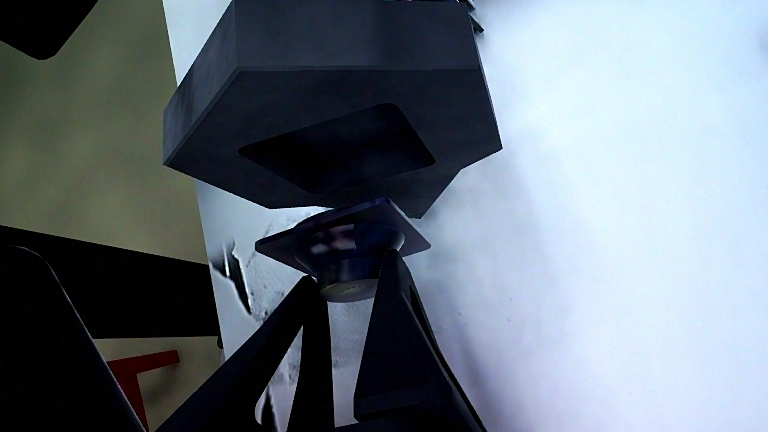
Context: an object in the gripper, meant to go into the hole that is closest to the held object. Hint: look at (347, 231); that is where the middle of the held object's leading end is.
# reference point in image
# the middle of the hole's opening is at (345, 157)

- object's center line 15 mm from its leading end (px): (353, 267)
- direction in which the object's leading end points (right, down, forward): [-0.17, -0.89, 0.43]
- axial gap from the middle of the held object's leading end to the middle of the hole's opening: 0.019 m
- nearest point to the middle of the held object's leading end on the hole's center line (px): (352, 210)
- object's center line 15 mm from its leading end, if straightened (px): (351, 269)
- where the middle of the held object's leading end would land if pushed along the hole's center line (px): (342, 185)
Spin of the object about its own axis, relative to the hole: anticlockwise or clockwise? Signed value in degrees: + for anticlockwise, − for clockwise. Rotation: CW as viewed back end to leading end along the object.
1.0
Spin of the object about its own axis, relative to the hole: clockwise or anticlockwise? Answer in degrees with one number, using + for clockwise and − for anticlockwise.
-1.0
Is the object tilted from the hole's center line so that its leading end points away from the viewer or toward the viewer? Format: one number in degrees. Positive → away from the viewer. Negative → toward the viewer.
9.3
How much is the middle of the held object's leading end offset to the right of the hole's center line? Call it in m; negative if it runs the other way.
-0.002
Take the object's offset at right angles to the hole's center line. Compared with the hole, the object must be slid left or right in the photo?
Right
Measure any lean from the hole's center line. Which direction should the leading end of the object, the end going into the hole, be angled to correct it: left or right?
right
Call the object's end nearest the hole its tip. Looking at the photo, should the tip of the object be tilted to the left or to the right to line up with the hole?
To the right.
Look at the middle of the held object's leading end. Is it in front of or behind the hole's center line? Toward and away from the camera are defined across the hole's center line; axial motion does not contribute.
behind
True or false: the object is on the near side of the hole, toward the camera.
False
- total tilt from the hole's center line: 9.6°
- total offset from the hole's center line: 0.027 m
